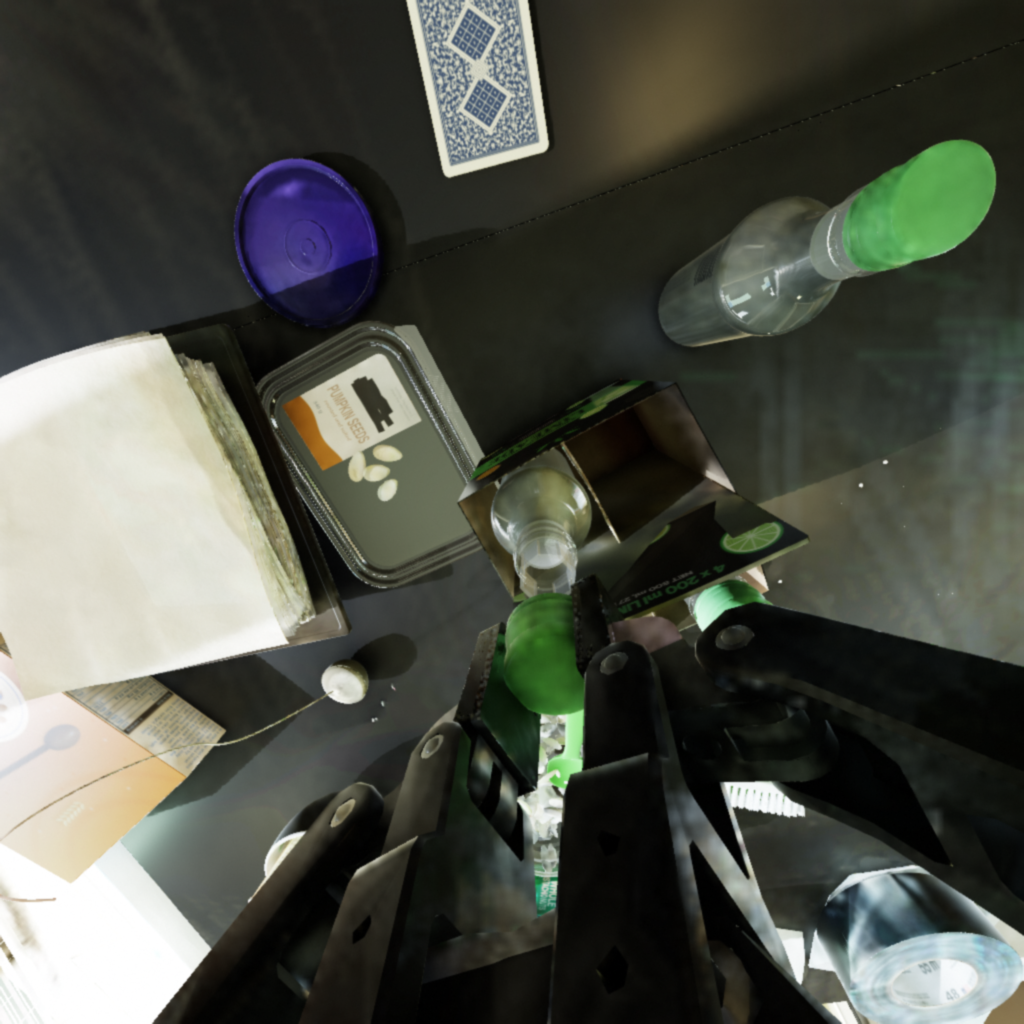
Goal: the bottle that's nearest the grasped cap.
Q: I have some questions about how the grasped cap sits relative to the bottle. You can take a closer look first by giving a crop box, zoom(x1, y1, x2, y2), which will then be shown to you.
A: zoom(440, 500, 620, 680)
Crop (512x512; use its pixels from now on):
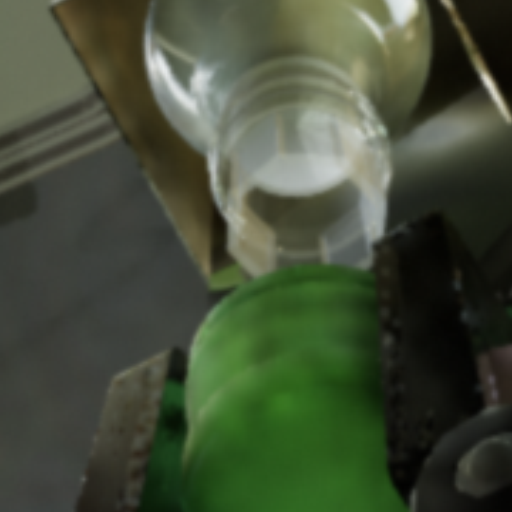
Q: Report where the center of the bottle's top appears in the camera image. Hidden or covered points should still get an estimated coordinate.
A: (306, 226)
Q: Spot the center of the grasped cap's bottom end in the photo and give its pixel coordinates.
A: (317, 371)
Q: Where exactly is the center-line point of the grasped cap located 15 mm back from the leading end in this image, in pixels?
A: (330, 486)
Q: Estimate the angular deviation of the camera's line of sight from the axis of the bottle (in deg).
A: 28°
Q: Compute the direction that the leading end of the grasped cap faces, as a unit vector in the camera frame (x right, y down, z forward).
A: [0.02, -0.38, 0.92]
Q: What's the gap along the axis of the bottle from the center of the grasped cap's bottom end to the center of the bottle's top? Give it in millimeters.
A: 30.2 mm
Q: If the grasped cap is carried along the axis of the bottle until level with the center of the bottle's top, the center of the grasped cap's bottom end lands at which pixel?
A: (303, 225)
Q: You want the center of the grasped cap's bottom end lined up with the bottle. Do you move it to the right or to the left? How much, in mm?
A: Right, 0.4 mm
